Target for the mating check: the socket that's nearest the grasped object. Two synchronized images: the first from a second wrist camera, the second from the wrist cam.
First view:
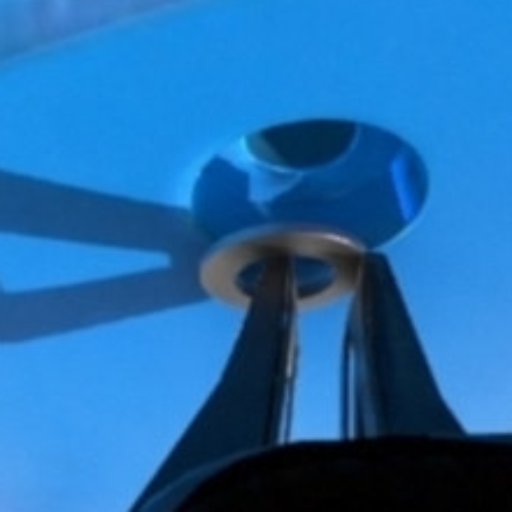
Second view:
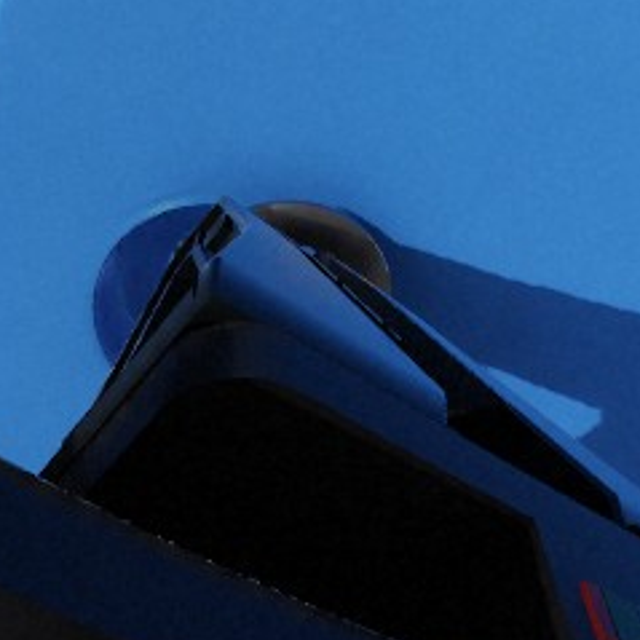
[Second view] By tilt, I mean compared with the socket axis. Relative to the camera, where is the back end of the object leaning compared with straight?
Toward the camera
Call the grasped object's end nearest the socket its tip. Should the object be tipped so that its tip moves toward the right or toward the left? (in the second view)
Its tip should move toward the right.
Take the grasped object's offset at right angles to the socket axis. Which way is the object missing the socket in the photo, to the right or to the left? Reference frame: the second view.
It's missing it to the right.
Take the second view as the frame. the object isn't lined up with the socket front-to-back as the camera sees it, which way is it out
forward, toward the camera
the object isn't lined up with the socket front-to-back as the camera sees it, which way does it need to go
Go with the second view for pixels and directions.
back, away from the camera
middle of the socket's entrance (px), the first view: (310, 203)
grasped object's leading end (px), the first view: (284, 265)
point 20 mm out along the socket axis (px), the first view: (326, 307)
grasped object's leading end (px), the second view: (290, 292)
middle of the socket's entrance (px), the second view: (217, 322)
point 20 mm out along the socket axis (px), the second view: (199, 393)
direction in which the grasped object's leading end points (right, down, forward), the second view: [-0.01, -0.38, 0.92]
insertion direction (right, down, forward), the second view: [0.04, -0.42, 0.91]
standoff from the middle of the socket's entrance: 4 mm
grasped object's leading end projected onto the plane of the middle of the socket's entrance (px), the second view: (291, 281)
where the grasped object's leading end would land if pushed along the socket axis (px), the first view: (282, 248)
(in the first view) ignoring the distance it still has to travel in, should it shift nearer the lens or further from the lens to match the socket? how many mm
nearer the lens, 13 mm
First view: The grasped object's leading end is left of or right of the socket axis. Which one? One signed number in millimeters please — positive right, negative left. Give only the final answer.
-6
